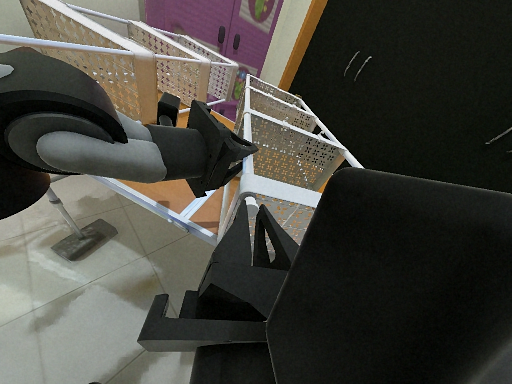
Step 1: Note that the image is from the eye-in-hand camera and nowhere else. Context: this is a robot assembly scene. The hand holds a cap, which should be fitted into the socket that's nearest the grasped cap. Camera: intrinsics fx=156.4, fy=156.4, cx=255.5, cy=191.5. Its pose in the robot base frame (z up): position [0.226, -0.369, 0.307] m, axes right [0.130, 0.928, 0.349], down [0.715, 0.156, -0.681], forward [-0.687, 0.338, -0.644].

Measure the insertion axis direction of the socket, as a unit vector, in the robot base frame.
[-0.99, 0.10, 0.00]

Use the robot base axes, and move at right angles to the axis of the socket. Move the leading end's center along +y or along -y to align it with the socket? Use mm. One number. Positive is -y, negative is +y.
+2

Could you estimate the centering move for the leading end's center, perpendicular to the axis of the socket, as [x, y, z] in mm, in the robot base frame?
[-0.2, -1.8, 0.0]

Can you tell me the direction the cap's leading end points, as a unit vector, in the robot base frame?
[-0.99, 0.12, -0.12]
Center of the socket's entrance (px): (248, 198)
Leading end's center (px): (249, 200)
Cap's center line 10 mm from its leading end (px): (249, 207)
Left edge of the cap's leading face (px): (243, 200)
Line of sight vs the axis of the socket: 46°
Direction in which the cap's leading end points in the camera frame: [-0.05, -0.60, 0.80]
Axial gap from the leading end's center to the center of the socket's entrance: 3 mm
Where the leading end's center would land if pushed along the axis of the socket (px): (249, 198)
